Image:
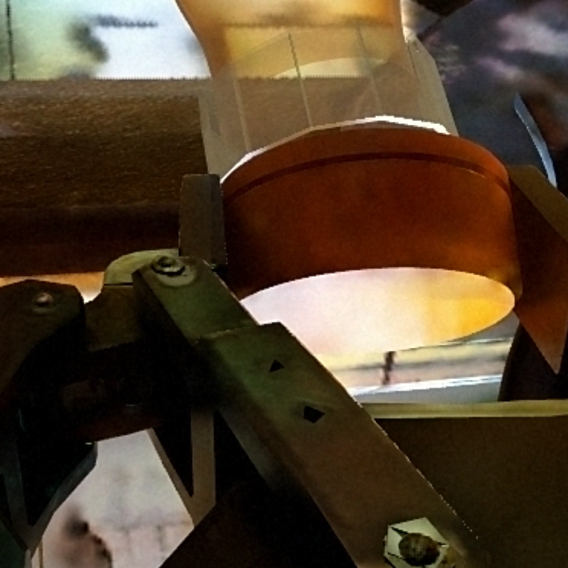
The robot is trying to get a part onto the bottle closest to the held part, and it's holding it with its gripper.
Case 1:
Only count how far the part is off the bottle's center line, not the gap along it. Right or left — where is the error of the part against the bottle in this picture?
Right

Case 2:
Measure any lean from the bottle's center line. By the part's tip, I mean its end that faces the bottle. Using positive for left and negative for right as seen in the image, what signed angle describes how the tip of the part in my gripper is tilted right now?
-7°

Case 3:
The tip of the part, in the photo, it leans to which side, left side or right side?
right
